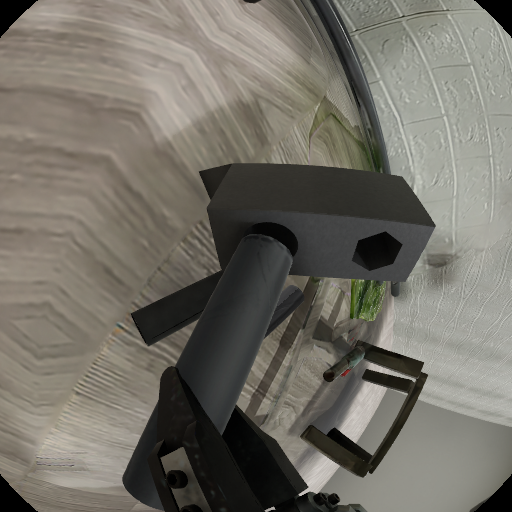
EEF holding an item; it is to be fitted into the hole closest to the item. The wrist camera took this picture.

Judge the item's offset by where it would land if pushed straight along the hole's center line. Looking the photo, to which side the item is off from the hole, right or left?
Left

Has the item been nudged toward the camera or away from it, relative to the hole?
Away from it

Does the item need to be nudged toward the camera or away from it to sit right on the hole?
Toward it

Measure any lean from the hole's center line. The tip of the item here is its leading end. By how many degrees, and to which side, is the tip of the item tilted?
12.1° to the right

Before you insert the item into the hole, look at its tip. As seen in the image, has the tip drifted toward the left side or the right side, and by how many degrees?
The right side, 12.1 degrees

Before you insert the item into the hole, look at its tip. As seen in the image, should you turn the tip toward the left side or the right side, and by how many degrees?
The left side, 12.1 degrees

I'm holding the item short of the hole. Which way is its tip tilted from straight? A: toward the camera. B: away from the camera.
A

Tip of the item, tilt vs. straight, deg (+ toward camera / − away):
10.1°

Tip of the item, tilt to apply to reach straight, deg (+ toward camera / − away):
-10.1°
